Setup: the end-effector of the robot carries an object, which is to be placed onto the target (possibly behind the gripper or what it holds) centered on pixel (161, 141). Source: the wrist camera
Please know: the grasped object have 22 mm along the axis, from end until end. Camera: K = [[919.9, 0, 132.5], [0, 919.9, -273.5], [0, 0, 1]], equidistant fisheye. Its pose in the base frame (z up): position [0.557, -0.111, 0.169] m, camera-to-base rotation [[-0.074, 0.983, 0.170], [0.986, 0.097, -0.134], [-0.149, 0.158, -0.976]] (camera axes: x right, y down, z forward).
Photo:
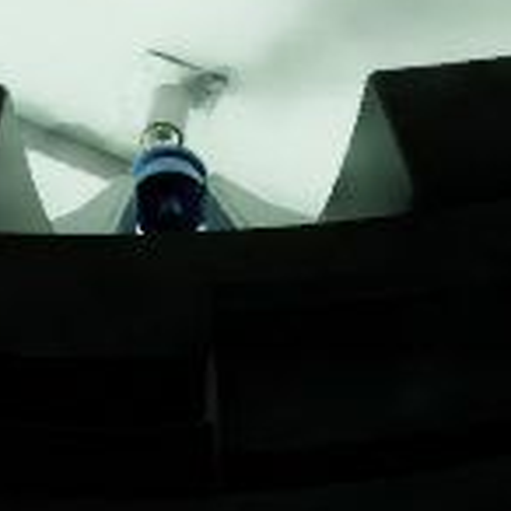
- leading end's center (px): (169, 179)
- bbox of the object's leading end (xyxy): [129, 143, 208, 214]
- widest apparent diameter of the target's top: 45 px
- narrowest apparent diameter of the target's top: 35 px
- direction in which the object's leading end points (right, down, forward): [0.03, 0.16, 0.99]
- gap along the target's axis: 6.6 mm
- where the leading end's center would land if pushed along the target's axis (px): (173, 158)
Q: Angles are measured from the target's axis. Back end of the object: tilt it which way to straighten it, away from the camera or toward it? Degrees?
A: Away from the camera, 19°
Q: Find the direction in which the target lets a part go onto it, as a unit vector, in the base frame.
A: [0.00, 0.00, -1.00]
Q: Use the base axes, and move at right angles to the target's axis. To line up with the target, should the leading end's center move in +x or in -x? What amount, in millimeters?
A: 3.8 mm -x
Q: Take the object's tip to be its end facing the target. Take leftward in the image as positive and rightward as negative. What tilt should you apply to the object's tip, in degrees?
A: -4°
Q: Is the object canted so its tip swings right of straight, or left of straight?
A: Left
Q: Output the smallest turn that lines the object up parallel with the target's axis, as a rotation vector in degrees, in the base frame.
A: [5, 19, 0]
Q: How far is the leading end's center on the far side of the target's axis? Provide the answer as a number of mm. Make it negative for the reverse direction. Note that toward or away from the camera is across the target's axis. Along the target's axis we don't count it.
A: 3.6
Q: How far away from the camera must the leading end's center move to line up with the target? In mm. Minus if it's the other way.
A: -3.6
